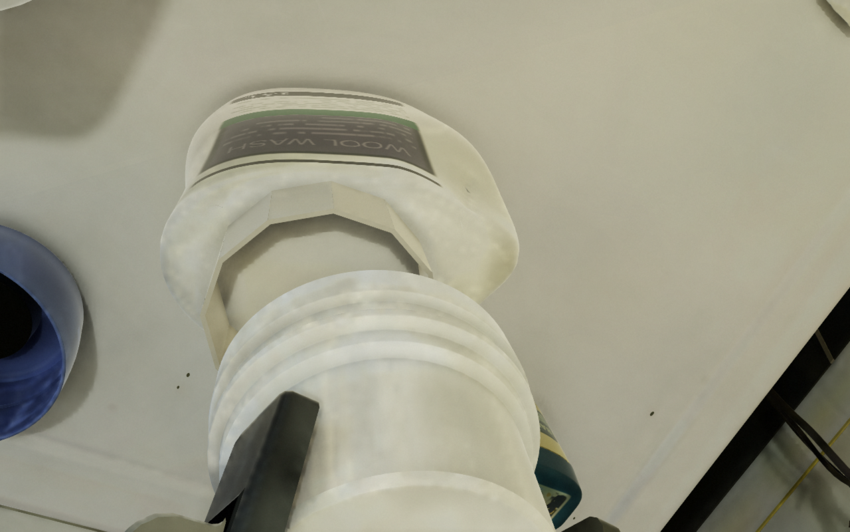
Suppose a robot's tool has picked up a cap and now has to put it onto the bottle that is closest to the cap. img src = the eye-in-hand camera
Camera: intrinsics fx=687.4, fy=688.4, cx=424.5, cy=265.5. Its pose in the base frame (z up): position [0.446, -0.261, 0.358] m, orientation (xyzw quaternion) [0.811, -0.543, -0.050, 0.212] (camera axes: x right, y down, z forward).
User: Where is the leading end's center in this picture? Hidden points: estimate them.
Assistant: [371, 400]

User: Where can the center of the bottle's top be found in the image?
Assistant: [324, 321]

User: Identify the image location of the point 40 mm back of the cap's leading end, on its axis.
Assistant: [386, 517]

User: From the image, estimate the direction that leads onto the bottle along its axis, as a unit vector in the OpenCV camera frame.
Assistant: [-0.15, -0.40, 0.91]

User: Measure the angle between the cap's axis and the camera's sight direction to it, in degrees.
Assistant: 34°

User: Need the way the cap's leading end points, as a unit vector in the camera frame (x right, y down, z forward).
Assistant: [-0.14, -0.39, 0.91]

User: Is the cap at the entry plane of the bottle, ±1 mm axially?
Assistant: no

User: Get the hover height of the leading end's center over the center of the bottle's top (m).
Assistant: 0.0262 m

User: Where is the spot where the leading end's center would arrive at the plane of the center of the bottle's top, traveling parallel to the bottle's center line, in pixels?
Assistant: [364, 347]

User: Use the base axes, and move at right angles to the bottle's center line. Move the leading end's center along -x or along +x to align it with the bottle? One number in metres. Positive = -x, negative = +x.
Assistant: -0.0041

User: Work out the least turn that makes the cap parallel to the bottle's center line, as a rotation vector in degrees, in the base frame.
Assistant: [0, 0, 0]

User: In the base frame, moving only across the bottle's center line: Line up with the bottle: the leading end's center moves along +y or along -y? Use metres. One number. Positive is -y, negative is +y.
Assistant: -0.0135

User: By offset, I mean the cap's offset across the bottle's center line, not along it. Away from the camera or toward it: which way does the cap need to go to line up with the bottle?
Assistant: toward

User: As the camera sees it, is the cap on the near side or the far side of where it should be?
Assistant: the far side

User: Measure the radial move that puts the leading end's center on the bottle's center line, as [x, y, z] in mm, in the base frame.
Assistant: [4.1, 13.5, 0.0]

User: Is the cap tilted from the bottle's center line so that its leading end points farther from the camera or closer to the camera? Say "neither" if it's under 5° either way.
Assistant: neither

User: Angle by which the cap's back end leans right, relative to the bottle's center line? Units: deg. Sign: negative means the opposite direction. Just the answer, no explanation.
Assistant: 0
